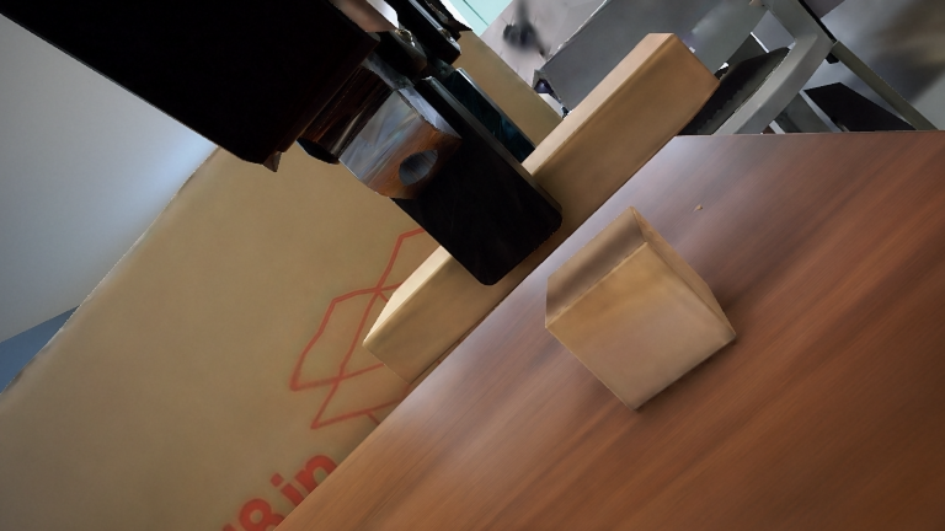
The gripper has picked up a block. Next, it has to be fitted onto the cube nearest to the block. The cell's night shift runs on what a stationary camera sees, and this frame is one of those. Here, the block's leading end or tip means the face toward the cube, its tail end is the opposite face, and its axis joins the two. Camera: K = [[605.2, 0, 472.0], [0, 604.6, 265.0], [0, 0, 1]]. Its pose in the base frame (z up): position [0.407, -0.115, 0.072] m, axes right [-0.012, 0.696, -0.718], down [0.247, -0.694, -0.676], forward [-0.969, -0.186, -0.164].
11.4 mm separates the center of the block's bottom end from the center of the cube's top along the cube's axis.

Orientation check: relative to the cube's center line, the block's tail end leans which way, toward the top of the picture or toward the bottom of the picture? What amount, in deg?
Down, 1°

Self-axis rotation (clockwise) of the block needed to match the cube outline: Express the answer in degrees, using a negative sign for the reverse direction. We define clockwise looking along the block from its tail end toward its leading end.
1

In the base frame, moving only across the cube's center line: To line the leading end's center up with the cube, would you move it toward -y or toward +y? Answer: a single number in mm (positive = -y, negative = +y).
-2.0

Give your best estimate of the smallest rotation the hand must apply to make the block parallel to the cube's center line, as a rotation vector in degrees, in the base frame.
[-1, 0, 0]

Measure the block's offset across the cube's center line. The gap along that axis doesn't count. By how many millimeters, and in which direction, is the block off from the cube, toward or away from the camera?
1.6 mm toward the camera

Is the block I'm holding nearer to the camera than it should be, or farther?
It's nearer than it should be.

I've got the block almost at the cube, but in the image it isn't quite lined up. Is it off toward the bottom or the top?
bottom

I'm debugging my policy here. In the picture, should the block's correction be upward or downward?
Upward
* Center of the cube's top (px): (589, 261)
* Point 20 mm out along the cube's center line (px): (528, 201)
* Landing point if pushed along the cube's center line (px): (584, 269)
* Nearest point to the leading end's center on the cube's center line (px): (555, 228)
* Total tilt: 1°
